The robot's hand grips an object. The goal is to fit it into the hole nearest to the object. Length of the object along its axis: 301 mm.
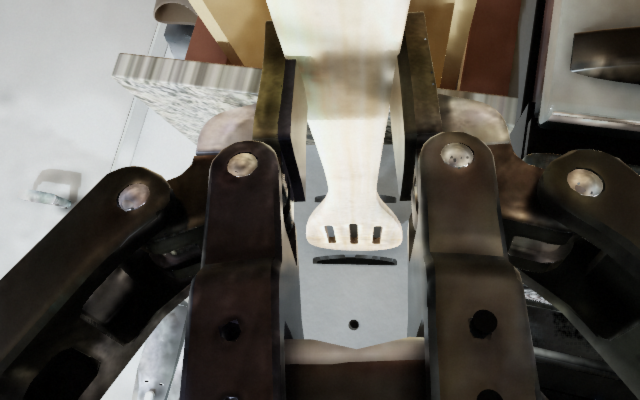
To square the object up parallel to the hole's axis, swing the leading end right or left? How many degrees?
Right, 1.1°
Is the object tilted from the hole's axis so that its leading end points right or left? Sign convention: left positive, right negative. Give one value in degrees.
1.1
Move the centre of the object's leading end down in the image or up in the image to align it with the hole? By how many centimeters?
Down, 0.75 cm
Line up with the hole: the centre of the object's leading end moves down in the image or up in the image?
Down
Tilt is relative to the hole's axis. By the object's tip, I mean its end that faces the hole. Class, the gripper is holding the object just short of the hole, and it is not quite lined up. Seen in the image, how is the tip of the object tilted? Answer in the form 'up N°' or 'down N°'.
down 4.0°
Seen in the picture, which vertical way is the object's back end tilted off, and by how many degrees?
Up, 4.0°
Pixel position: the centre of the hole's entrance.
(354, 259)
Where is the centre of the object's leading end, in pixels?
(354, 248)
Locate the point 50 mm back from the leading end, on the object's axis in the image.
(353, 232)
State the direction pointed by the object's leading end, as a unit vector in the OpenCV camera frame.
[0.08, 0.29, 0.95]
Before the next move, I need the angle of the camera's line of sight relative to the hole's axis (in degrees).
5.4°
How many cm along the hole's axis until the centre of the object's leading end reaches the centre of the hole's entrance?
Can't tell exactly from nearly end-on: roughly 0.00 to 0.60 cm. A side view would help.
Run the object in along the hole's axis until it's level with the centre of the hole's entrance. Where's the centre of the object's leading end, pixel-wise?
(354, 248)
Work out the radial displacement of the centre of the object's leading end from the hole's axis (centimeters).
0.75 cm
